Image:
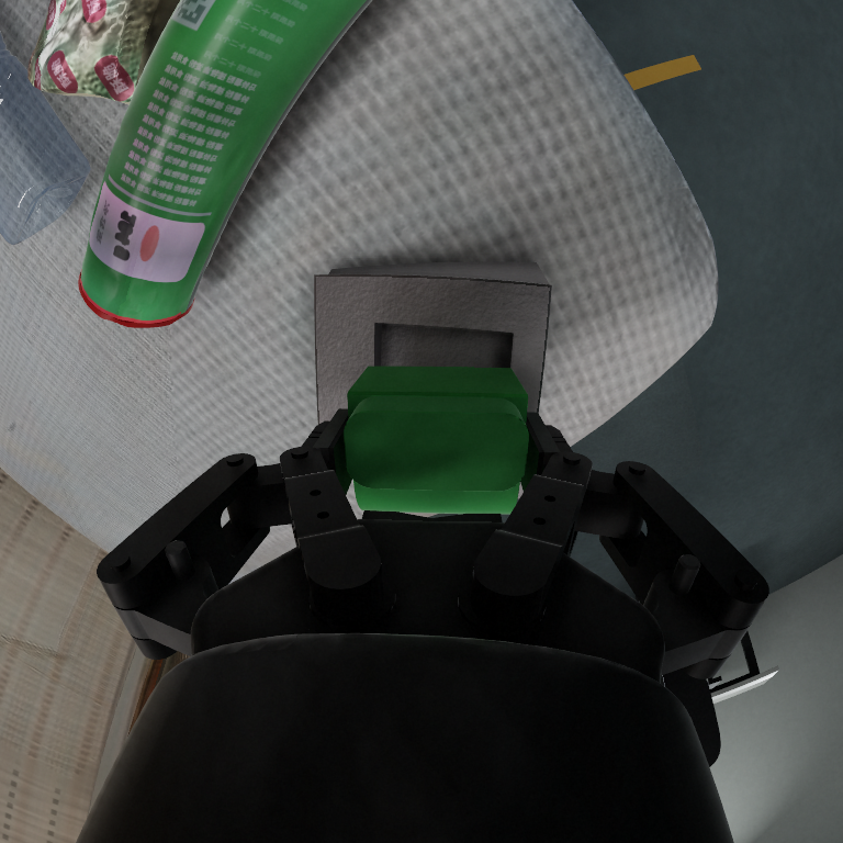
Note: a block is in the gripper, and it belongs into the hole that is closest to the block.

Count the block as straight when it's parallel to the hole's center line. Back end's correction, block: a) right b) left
b
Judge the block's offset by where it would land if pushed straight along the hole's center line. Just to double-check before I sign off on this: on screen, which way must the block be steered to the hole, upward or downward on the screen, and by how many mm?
Upward, 14 mm
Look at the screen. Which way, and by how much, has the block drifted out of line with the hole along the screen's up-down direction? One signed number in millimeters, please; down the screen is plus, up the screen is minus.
+14 mm
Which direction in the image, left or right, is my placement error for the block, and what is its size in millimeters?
Right, 3 mm
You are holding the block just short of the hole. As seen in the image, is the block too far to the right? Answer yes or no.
Yes
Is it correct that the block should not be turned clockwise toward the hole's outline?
No
